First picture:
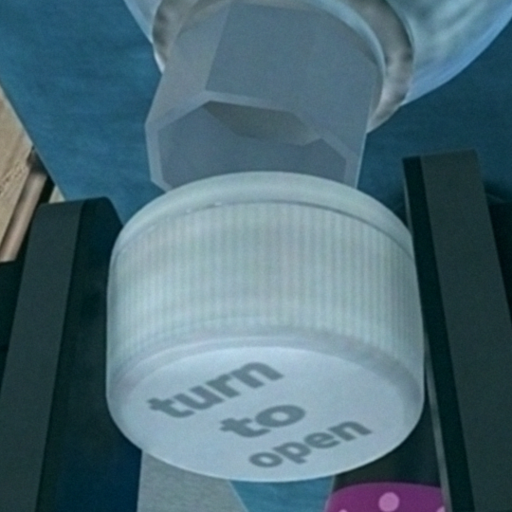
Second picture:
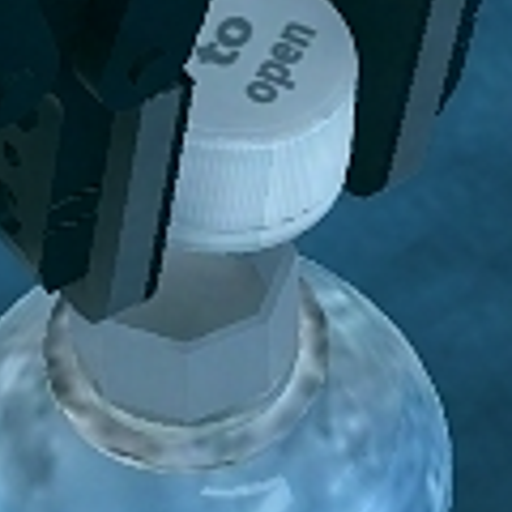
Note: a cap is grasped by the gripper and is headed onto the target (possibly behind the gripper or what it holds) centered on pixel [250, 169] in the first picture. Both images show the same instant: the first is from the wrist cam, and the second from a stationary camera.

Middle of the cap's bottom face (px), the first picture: (262, 272)
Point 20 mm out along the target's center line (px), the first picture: (211, 319)
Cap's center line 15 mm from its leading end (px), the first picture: (262, 402)
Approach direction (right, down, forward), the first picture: [0.24, -0.82, 0.52]
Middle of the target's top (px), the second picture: (181, 255)
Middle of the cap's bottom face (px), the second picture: (205, 150)
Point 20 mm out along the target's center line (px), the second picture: (176, 150)
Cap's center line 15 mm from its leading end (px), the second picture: (222, 54)
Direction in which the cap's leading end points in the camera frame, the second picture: [-0.17, 0.68, 0.71]
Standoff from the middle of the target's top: 15 mm
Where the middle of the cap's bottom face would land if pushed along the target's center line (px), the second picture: (208, 227)
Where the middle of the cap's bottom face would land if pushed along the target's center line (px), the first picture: (288, 162)
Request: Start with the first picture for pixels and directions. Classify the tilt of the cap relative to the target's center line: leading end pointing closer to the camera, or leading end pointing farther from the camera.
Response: Farther
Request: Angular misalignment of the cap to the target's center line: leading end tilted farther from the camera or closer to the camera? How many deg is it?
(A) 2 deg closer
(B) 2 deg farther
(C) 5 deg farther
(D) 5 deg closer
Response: C
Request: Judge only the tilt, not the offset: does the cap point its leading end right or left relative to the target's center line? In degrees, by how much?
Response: Left, 11 deg
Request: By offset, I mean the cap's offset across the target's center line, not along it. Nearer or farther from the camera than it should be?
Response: nearer
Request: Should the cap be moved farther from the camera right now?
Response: Yes
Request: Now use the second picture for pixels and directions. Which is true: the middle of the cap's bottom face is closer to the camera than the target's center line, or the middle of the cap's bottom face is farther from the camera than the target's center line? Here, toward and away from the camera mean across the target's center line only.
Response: Farther
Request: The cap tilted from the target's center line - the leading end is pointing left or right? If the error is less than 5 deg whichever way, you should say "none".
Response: Left
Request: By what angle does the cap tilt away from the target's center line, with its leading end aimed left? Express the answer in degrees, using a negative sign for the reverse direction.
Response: 9
